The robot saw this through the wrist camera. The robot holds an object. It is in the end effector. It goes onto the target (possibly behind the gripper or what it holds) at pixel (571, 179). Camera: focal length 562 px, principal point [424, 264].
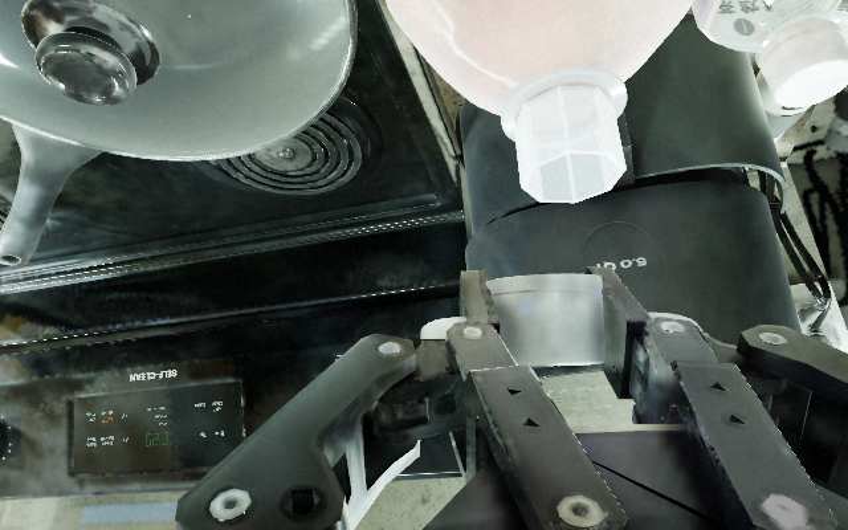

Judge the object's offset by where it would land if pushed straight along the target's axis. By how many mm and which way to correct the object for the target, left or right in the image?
12 mm right
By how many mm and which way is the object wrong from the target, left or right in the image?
12 mm left
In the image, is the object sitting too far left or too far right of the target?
Left
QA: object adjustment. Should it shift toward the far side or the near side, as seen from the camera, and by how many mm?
Near side, 18 mm
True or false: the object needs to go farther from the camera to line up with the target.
False
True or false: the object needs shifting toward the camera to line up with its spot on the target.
True
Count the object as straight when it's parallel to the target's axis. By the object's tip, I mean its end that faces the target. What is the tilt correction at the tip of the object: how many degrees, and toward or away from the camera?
14° away from the camera
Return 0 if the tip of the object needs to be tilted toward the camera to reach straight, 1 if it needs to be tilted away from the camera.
1
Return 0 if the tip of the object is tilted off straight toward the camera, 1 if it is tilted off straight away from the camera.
0
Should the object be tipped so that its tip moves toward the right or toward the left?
Its tip should move toward the left.
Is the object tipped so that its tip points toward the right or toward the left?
Its tip points toward the right.
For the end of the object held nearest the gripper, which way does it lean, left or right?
left
